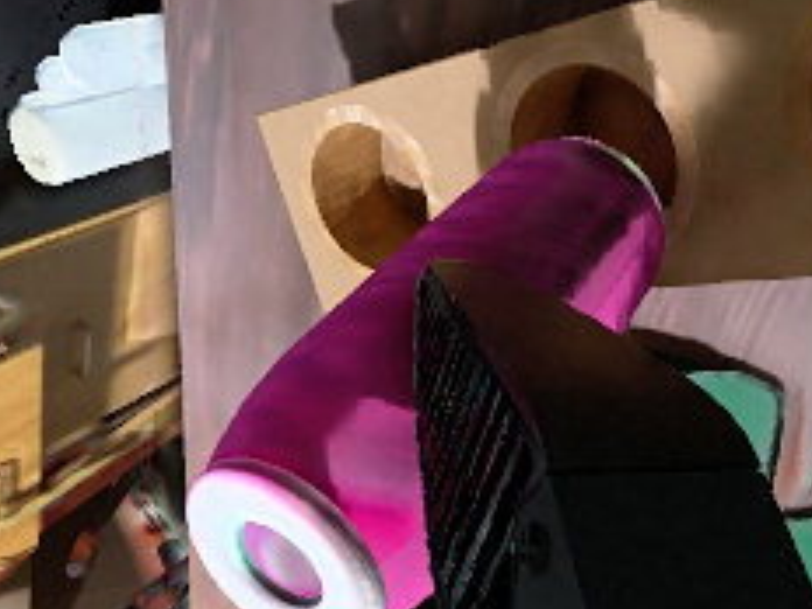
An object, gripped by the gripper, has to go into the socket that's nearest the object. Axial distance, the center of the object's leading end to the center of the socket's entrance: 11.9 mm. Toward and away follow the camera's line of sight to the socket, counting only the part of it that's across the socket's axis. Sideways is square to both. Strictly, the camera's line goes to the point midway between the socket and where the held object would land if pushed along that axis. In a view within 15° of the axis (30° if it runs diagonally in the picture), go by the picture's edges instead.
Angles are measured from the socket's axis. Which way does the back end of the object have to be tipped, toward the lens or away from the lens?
Away from the lens

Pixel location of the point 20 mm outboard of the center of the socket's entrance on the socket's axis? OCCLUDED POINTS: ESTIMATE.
(543, 184)

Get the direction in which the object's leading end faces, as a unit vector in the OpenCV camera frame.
[0.43, -0.42, 0.80]

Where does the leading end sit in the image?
(584, 213)

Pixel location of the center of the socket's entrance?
(588, 158)

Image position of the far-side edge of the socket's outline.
(525, 198)

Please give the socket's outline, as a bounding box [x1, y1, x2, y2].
[509, 63, 677, 248]

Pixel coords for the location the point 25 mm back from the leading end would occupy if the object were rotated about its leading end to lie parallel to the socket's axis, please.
(522, 254)

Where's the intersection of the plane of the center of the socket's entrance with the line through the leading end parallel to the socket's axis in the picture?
(609, 197)

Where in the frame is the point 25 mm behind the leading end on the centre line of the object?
(536, 268)

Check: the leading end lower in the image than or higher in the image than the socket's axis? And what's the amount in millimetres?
10.1 mm lower

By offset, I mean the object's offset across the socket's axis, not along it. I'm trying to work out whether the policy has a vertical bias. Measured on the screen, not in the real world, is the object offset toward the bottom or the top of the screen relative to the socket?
Bottom

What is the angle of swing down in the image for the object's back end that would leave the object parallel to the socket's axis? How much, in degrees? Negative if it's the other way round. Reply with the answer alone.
-9

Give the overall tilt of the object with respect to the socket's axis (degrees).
9
